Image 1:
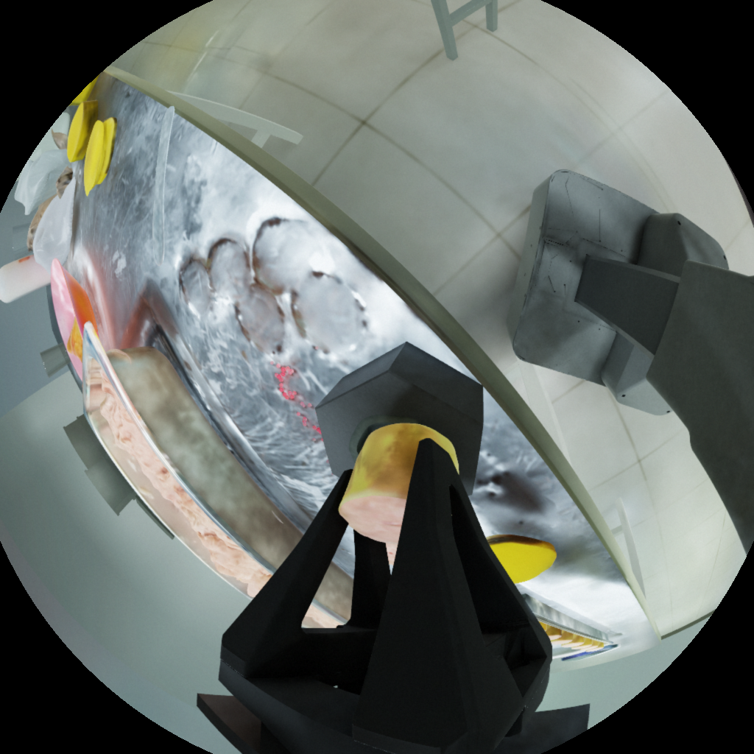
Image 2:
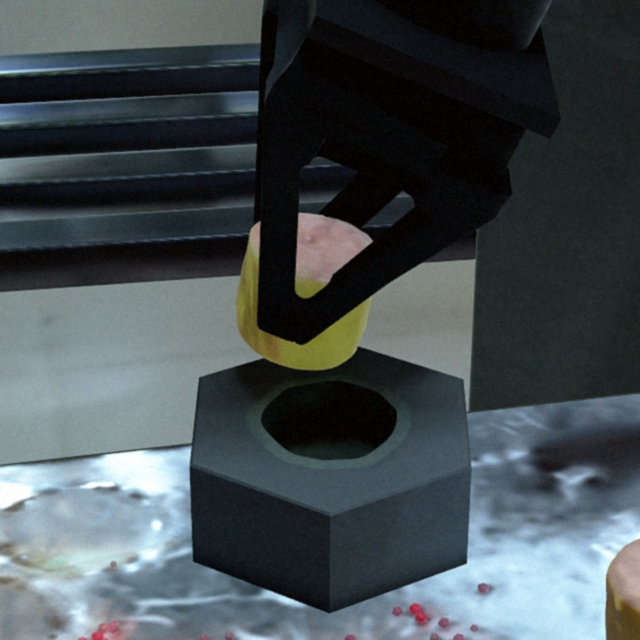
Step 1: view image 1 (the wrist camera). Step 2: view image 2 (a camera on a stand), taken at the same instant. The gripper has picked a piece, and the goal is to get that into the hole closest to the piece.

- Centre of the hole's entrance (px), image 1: (395, 455)
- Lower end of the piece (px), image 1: (409, 451)
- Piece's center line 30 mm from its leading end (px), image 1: (397, 520)
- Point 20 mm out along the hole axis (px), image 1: (382, 486)
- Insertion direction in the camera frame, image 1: [0.31, -0.45, 0.84]
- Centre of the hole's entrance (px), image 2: (330, 419)
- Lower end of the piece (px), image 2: (297, 341)
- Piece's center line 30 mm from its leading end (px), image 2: (315, 250)
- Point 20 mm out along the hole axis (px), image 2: (331, 359)
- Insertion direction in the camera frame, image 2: [0.00, 0.85, 0.52]
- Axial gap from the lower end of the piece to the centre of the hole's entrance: 15 mm
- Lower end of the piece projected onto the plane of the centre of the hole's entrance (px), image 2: (297, 384)
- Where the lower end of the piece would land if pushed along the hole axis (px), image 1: (417, 428)

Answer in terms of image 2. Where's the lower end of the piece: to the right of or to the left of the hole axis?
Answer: Left

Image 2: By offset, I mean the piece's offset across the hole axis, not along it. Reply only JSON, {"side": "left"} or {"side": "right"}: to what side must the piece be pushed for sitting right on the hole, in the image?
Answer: {"side": "right"}

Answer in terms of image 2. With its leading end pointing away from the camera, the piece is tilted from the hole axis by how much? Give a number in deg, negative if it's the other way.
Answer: -1

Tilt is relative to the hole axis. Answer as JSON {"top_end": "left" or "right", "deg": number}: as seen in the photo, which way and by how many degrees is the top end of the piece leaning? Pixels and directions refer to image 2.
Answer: {"top_end": "right", "deg": 10}

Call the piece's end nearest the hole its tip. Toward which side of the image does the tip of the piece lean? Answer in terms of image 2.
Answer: Left

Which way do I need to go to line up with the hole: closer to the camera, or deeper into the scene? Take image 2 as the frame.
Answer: Closer to the camera.

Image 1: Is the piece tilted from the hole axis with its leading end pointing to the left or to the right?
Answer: Left

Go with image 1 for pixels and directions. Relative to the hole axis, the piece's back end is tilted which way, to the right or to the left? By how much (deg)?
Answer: Right, 8°
